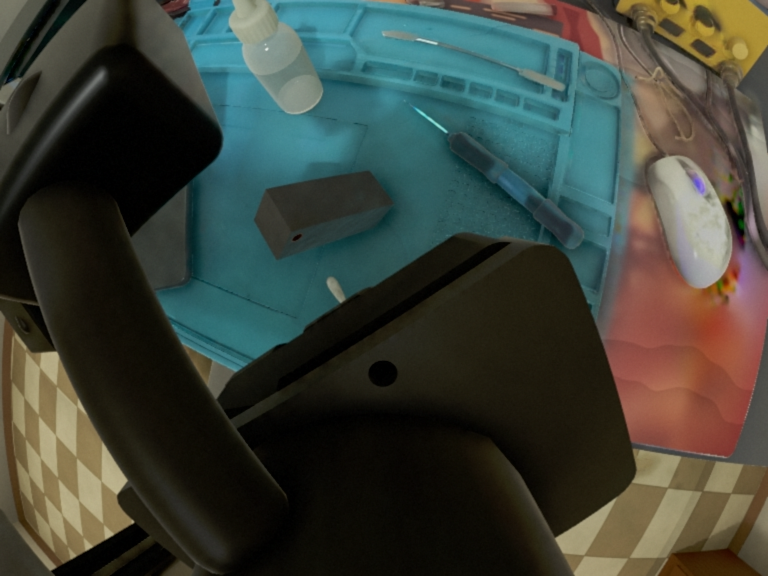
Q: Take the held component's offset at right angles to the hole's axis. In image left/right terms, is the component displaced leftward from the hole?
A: No
